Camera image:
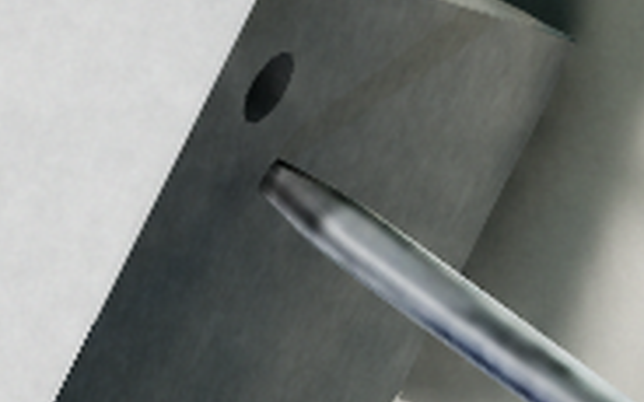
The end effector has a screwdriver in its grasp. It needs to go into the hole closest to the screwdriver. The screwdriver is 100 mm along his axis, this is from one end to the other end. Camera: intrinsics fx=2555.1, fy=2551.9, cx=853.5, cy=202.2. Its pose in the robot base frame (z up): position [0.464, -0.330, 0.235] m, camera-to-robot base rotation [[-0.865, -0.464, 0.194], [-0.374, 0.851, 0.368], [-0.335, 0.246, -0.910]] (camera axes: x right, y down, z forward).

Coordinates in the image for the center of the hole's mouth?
(268, 87)

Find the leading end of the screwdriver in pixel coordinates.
(268, 174)

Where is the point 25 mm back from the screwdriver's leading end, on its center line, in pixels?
(508, 360)

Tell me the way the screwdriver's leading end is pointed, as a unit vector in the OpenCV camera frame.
[-0.79, -0.60, 0.09]

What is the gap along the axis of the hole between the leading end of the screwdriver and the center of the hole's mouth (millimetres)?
1.1 mm

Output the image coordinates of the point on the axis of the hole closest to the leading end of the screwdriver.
(279, 93)

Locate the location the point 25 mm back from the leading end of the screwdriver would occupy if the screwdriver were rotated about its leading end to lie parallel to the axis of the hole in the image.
(526, 319)

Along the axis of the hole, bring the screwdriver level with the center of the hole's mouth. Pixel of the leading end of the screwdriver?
(257, 168)

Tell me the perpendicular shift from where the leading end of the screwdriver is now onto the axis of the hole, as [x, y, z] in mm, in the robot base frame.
[0.0, -8.2, 2.6]

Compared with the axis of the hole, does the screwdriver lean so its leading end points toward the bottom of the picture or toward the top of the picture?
up

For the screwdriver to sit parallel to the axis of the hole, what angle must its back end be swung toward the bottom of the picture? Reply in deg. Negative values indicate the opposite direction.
-8

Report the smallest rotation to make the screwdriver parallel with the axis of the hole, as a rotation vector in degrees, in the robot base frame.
[0, 2, 10]

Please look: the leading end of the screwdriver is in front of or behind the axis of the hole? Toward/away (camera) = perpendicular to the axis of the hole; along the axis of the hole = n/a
behind

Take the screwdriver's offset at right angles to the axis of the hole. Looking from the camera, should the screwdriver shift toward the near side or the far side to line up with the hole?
Near side

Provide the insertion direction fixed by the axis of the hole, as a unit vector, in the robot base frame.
[1.00, 0.00, 0.00]

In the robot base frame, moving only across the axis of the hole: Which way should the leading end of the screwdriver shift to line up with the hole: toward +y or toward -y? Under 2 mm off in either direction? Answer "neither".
-y

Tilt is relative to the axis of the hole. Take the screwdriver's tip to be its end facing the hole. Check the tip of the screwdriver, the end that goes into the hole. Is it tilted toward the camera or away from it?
Toward the camera
